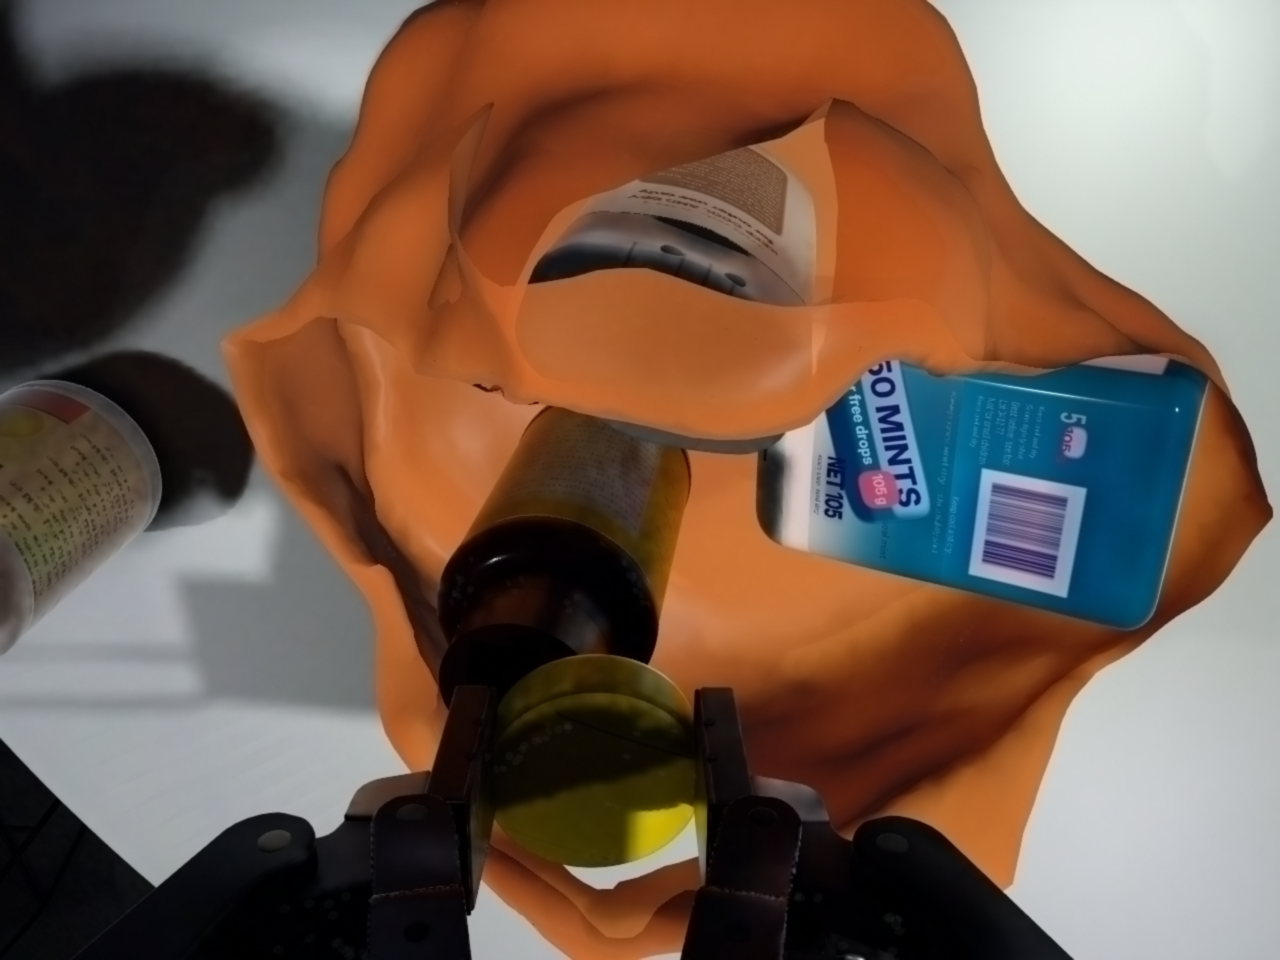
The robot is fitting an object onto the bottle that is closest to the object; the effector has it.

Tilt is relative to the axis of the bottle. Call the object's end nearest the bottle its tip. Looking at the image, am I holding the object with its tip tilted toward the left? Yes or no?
Yes

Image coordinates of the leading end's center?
(593, 737)

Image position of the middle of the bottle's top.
(517, 691)

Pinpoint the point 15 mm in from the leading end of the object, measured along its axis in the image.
(594, 792)

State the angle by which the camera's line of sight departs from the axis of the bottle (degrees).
41°

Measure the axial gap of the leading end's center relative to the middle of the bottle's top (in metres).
0.007 m

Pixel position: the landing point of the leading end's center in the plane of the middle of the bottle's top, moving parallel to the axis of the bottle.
(600, 714)

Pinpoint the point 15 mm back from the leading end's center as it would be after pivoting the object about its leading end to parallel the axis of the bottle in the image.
(578, 792)

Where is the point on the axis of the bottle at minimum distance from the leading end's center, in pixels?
(508, 713)
